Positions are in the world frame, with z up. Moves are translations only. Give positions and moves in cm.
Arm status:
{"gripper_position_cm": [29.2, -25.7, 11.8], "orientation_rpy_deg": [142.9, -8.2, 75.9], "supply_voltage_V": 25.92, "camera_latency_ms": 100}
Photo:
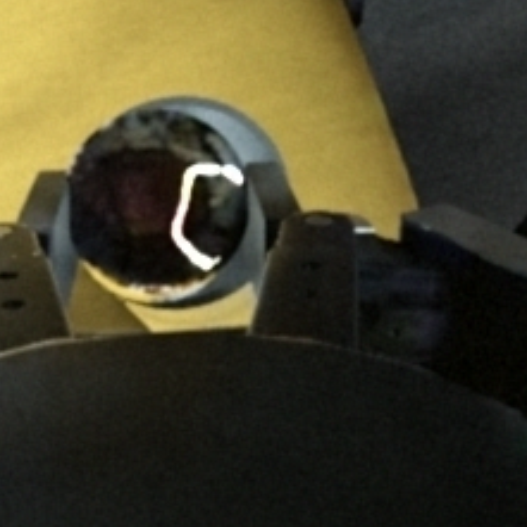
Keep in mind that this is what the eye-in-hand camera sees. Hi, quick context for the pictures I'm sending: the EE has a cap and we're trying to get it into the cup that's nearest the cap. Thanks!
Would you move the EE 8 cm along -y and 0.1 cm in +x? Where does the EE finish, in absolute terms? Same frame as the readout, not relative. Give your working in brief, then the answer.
Now at [29.2, -25.7, 11.8]
Move by [0.1, -8.0, 0.0]
x: 29.2 + 0.1 = 29.3
y: -25.7 - 8.0 = -33.7
z: 11.8 + 0.0 = 11.8
Answer: [29.3, -33.7, 11.8]
